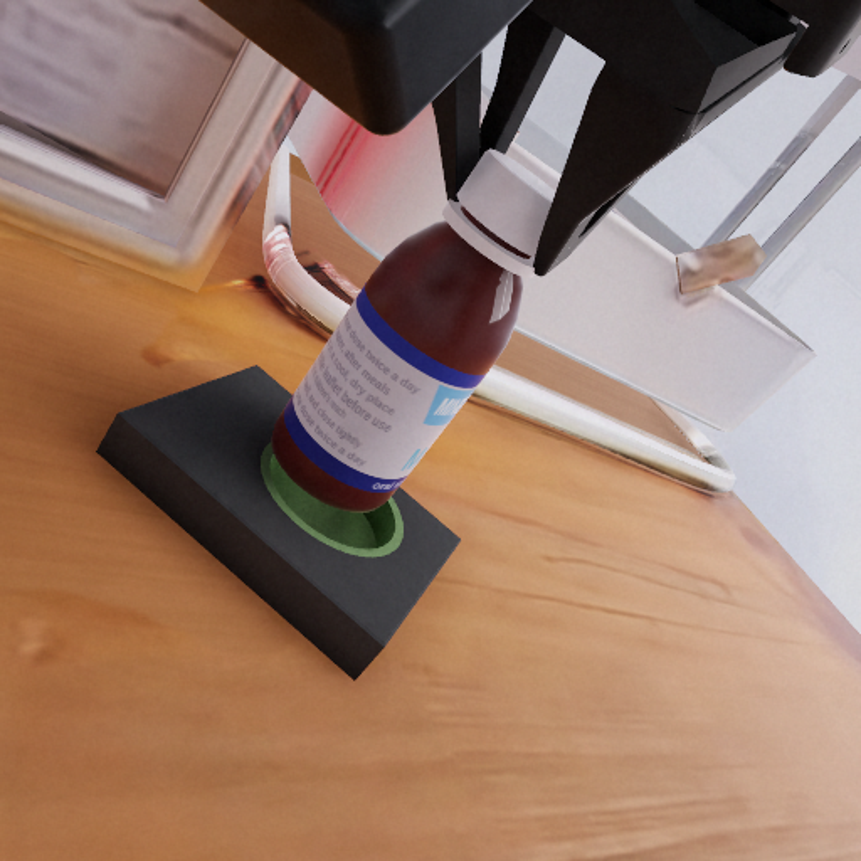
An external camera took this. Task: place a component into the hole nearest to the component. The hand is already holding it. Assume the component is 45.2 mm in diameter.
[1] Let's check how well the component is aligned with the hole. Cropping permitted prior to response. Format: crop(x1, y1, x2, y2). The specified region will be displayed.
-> crop(170, 20, 700, 550)
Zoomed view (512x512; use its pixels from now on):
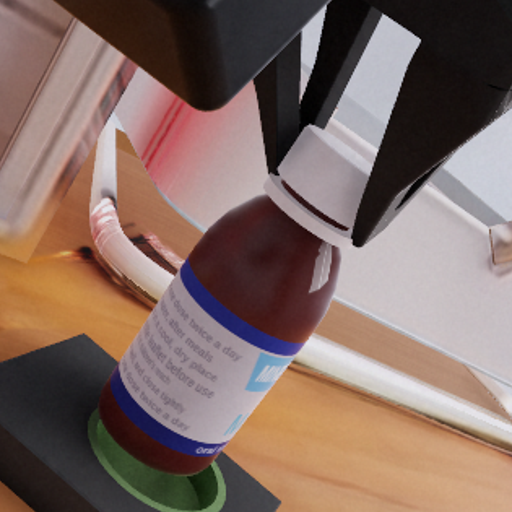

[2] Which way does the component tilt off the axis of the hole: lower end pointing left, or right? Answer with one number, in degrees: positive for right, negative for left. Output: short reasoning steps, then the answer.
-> Lower end at [152, 432]
50 mm back along its center line: [231, 321]
If it were straight, that would be at [233, 322]
The difference has a component of 1.7 px left
At about 3.16 px/mm, that's 1.7 / 3.16 = 0.5 mm
Its top leans asin(0.5 / 50) = 1° that way, so its lower end points right
Answer: 1

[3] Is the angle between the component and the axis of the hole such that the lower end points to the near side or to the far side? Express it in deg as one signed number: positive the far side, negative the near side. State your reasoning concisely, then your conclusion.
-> Lower end at [152, 432]
50 mm back along its center line: [231, 321]
If it were straight, that would be at [233, 322]
The difference has a component of 1.2 px to the near side
At about 1.06 px/mm, that's 1.2 / 1.06 = 1.1 mm
Its top leans asin(1.1 / 50) = 1° that way, so its lower end points to the far side
Answer: 1

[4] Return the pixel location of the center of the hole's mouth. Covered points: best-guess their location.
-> [159, 457]

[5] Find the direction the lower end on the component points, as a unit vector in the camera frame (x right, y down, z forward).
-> [-0.56, 0.72, 0.41]

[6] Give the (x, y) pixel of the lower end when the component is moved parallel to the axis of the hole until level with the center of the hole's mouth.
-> [144, 443]
